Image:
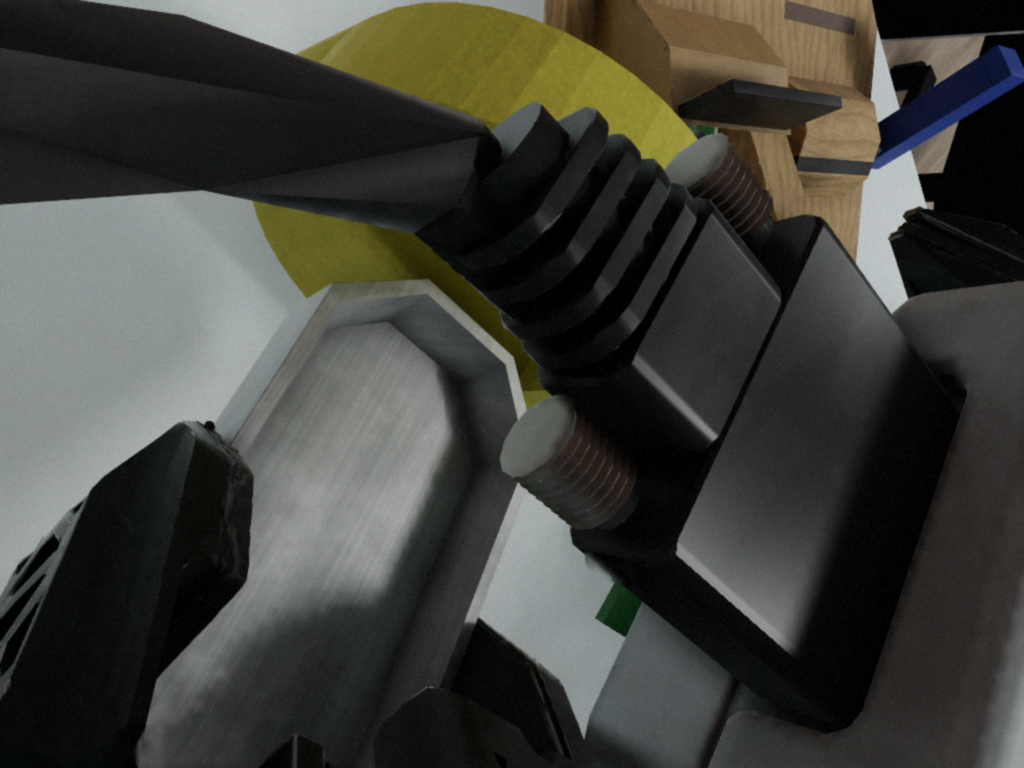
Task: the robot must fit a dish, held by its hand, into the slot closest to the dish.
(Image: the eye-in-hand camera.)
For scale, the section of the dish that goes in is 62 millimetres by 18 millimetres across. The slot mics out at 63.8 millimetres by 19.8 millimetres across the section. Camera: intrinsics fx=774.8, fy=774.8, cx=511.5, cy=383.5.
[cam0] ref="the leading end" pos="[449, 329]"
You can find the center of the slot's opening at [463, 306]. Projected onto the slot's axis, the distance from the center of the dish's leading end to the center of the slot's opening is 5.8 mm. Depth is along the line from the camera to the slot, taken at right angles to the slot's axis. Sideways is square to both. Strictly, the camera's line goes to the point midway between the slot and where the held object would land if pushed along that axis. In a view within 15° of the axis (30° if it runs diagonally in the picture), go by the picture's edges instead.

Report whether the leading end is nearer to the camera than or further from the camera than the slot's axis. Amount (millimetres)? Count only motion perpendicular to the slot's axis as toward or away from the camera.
Further, 2.6 mm

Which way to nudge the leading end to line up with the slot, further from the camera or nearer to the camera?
Nearer

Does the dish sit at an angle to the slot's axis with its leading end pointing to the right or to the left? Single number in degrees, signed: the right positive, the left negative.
-4

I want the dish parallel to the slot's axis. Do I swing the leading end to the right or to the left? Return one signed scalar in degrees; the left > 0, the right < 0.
-4

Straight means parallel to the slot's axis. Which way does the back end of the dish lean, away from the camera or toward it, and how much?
Toward the camera, 6 degrees.

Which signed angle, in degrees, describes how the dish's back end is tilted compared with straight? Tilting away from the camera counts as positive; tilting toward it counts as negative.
-6°

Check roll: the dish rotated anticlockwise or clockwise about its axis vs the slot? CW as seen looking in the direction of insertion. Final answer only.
Anticlockwise

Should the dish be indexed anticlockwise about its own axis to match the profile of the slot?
No
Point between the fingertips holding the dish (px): [340, 533]
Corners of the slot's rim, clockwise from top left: [347, 212], [401, 194], [566, 389], [510, 391]
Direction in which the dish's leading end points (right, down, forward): [0.33, -0.77, 0.54]
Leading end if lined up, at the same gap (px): [451, 324]
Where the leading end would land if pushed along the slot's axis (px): [460, 311]
